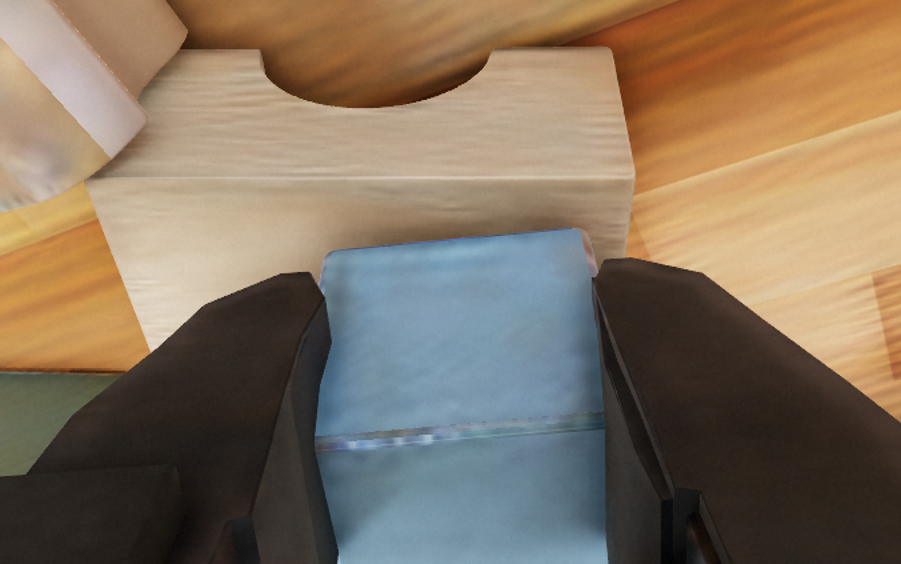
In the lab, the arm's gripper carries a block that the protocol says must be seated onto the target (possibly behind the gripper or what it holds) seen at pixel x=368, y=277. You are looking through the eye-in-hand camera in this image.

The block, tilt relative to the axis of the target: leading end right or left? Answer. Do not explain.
Left
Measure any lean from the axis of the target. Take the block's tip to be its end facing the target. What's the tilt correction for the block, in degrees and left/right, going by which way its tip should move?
2° right
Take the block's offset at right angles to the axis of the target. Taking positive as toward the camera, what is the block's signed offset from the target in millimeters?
-4.5 mm
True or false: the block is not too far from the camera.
False
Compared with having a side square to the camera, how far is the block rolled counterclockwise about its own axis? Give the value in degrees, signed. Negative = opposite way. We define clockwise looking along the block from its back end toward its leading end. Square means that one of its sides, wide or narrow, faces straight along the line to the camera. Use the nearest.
4
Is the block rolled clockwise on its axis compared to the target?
No
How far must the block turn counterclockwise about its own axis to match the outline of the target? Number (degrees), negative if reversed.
-4
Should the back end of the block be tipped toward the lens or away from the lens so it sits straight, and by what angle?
Away from the lens, 7°
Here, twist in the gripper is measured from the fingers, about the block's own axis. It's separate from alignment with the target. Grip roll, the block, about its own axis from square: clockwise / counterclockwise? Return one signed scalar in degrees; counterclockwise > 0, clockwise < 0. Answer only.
1
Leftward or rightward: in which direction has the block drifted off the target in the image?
Rightward
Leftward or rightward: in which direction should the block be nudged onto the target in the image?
Leftward
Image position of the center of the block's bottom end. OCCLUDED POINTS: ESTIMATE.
(467, 335)
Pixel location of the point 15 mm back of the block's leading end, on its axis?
(470, 427)
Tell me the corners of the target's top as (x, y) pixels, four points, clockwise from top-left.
(76, 178), (638, 176), (614, 360), (148, 359)
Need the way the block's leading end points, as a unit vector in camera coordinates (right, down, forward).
[-0.03, -0.57, 0.82]
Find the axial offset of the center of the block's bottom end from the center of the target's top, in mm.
3.9
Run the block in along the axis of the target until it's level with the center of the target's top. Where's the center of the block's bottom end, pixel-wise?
(468, 311)
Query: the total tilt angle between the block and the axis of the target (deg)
8
